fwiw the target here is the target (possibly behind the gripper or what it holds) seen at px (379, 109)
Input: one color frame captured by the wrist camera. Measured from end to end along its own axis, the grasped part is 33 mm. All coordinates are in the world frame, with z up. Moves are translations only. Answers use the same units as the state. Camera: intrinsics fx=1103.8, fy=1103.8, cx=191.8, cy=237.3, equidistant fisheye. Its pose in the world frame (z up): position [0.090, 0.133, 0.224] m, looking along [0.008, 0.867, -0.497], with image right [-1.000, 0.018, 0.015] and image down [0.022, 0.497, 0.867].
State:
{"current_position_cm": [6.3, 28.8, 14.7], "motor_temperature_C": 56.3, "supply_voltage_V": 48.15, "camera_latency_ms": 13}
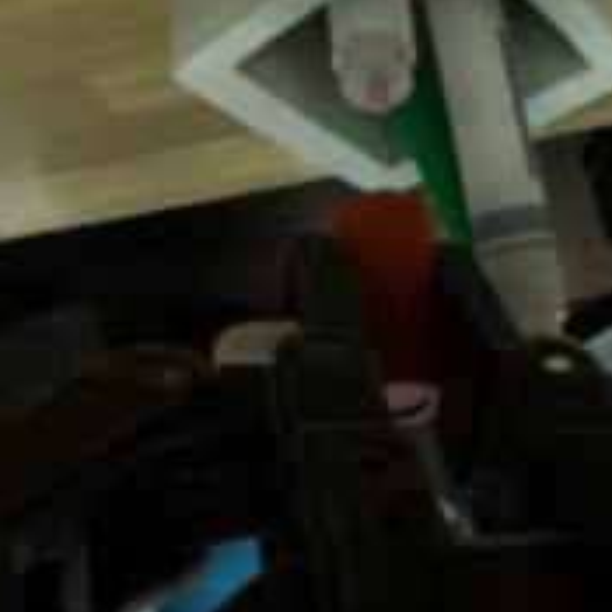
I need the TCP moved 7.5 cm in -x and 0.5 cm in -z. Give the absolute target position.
[-1.2, 28.8, 14.2]
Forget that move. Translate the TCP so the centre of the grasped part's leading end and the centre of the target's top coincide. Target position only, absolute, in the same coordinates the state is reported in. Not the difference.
[6.2, 28.4, 12.8]
